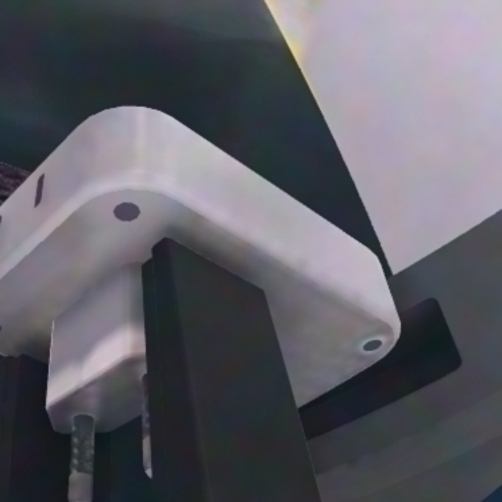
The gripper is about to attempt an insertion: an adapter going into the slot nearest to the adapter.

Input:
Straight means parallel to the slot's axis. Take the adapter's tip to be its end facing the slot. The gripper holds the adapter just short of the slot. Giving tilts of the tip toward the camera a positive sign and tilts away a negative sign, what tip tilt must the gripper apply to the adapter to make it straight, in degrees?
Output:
-11°
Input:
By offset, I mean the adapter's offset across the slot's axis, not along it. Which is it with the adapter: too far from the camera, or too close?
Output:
Too far from the camera, 1.9 mm.
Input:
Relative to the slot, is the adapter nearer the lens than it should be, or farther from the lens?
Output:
Farther
